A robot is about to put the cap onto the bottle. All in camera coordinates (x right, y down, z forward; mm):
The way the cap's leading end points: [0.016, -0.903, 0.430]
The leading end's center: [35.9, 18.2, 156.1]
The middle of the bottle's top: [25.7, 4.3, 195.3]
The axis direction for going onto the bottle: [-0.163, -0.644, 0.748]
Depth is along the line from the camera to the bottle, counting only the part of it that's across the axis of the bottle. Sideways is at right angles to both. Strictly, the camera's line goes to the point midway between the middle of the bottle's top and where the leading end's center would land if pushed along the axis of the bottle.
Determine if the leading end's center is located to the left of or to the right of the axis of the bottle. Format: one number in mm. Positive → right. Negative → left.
9.2

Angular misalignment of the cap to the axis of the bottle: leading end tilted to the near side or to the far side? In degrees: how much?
19.0° to the near side

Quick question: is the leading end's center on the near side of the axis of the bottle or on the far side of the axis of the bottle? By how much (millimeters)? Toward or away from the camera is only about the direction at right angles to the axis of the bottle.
12.4 mm to the near side

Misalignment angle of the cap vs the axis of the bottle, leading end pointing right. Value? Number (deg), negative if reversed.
17.8
